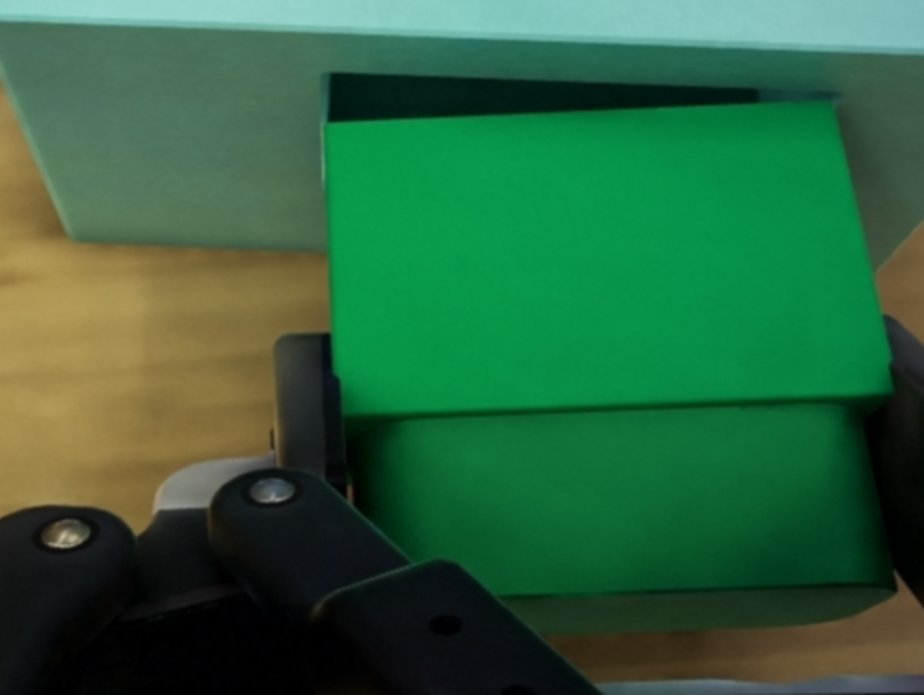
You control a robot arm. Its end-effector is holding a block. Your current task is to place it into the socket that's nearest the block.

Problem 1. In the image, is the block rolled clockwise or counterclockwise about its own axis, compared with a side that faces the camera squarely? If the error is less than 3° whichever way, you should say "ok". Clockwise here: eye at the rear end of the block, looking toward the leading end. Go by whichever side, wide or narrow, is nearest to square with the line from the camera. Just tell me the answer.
Clockwise
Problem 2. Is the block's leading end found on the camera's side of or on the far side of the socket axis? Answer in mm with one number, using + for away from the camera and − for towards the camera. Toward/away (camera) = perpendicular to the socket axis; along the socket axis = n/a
0
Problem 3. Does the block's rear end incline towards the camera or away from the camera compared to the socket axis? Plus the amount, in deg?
Away, 1°
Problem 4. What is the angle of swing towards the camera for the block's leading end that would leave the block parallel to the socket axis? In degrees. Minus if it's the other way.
-1
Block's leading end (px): x=560, y=170
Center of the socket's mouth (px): x=560, y=146
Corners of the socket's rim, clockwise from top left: x=319, y=71, x=846, y=92, x=767, y=211, x=322, y=192
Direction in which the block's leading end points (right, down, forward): [-0.03, -0.91, 0.42]
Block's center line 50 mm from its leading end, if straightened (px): x=569, y=542
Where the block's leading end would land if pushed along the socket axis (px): x=559, y=145
